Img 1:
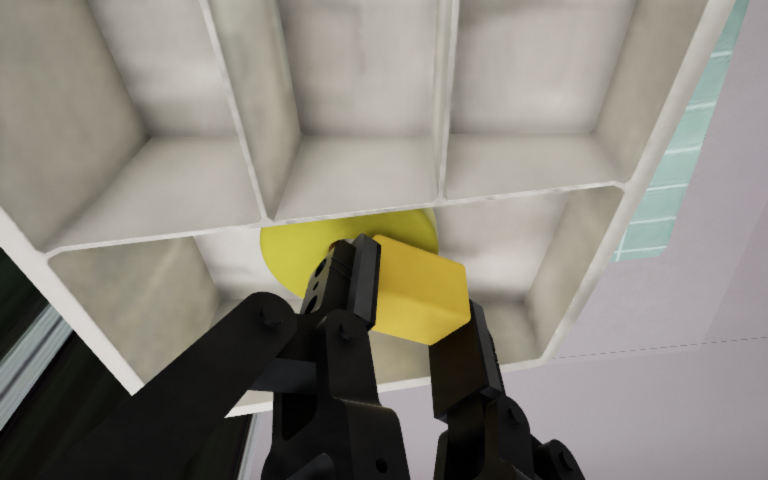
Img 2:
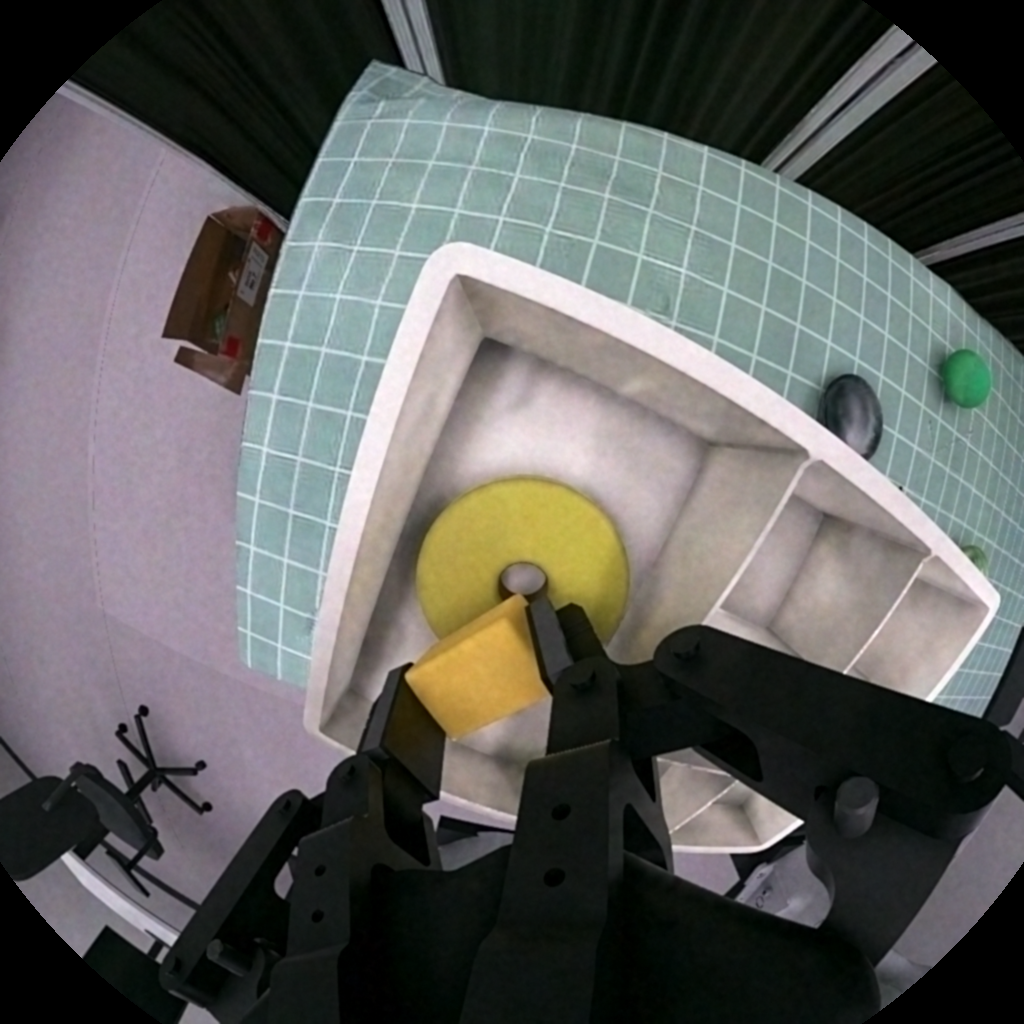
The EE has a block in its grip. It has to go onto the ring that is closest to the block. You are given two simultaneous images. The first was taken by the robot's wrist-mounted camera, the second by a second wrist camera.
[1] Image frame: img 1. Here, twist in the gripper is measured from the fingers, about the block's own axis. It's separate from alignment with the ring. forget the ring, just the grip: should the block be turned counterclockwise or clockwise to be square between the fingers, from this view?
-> clockwise

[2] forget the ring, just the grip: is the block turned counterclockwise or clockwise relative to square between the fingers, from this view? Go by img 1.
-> counterclockwise

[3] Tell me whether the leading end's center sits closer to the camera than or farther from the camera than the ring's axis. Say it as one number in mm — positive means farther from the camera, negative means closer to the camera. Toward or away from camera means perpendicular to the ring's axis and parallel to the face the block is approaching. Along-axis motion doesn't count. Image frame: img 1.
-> -2.0

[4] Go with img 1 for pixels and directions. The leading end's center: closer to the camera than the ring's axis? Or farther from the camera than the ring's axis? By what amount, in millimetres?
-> closer, 2.0 mm

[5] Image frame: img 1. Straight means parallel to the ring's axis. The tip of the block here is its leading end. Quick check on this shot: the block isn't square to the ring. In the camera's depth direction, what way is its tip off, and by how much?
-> Toward the camera, 10.0°

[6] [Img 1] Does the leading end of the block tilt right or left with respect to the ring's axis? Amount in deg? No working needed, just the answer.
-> left, 0.7°

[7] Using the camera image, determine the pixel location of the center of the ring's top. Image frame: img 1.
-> [348, 258]

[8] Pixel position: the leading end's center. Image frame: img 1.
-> [405, 265]

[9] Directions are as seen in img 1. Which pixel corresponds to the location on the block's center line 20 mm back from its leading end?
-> [405, 315]

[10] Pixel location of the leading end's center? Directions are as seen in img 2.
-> [495, 651]

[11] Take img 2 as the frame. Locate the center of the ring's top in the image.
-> [522, 589]

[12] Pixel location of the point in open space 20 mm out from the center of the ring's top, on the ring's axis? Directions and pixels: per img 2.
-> [521, 618]

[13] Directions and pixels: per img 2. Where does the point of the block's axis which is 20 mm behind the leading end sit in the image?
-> [478, 682]

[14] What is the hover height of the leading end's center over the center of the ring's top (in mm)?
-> 3.8 mm

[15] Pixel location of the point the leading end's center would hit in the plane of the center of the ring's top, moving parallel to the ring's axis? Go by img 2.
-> [496, 645]

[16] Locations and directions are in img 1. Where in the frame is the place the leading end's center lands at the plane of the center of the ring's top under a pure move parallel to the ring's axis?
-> [405, 257]

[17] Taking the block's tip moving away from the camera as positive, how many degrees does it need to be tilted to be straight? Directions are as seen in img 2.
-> -3.3°

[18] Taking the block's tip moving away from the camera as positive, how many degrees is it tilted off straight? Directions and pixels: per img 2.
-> 3.3°

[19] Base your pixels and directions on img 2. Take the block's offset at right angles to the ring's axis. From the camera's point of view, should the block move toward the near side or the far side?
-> Toward the near side.
